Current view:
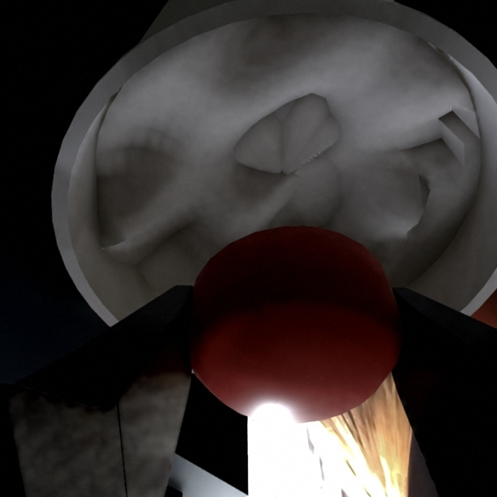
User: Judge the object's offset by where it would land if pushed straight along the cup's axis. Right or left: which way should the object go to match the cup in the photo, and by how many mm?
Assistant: Right, 1.5 mm

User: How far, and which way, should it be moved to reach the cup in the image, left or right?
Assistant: 1.5 mm right

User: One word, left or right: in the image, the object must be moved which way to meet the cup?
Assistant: right

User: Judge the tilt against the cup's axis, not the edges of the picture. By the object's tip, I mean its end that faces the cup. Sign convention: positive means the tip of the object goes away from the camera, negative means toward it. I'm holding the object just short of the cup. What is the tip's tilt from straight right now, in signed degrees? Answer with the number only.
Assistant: 1.6
